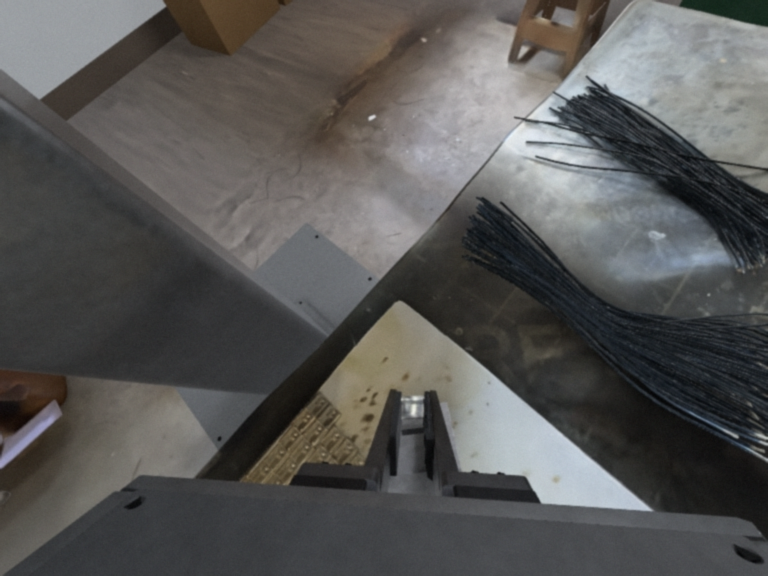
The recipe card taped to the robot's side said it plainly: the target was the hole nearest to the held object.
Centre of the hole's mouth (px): (415, 431)
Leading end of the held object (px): (413, 418)
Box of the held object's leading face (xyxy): [399, 415, 427, 420]
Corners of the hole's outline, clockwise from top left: (401, 430), (430, 426), (430, 432), (400, 435)
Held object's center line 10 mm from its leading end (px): (413, 401)
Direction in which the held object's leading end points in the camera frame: [0.01, 1.00, 0.09]
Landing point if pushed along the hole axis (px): (415, 431)
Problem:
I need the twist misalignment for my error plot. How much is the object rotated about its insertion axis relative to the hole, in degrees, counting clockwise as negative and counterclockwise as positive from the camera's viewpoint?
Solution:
9°
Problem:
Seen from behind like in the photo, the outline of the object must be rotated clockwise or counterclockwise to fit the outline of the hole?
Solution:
clockwise
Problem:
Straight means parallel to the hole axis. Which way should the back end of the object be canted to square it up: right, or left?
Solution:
It should be canted left.
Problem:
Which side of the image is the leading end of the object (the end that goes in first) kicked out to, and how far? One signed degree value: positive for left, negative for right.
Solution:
10°
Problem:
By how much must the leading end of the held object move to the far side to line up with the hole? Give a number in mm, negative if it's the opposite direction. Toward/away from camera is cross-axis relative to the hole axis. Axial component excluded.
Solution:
-0.1
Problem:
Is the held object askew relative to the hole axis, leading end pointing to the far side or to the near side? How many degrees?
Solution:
2° to the far side
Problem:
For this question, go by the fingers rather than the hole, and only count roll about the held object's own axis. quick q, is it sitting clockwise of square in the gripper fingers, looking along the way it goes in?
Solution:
no
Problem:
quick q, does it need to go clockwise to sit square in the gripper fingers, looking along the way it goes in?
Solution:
yes
